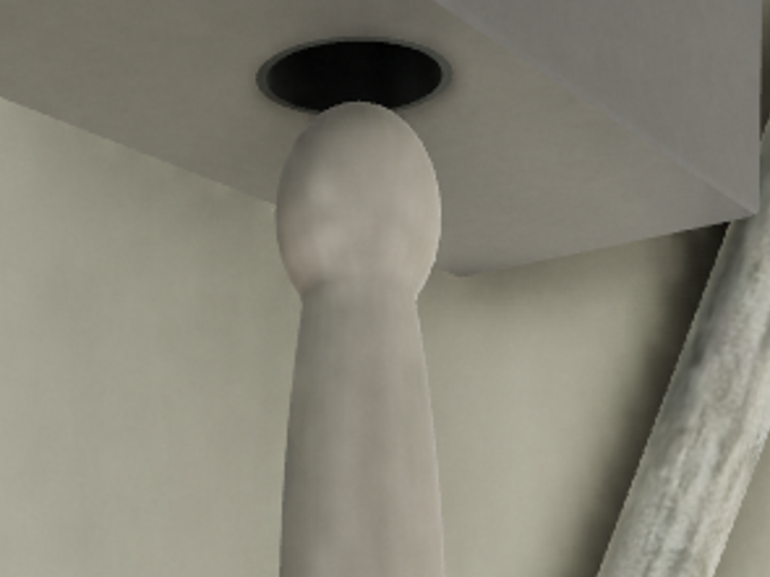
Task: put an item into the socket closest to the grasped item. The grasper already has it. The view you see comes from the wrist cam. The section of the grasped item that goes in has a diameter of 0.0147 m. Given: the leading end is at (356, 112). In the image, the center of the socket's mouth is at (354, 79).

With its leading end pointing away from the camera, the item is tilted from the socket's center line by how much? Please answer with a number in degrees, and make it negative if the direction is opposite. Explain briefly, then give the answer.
If it were straight, the item would be seen about 70° from end-on
It's seen about 58° from end-on
Its rear end leans 70 - 58 = 12° nearer to the camera, so its leading end points further from the camera
Final answer: 12
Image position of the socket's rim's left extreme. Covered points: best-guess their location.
(266, 82)
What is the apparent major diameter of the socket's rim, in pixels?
176
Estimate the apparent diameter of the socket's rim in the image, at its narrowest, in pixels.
72
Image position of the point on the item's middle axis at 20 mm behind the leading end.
(359, 328)
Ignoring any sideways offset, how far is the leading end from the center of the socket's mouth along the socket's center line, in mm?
2.7 mm
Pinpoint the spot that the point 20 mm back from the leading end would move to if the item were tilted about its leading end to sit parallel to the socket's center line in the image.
(361, 344)
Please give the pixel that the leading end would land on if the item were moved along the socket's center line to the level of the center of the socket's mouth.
(356, 81)
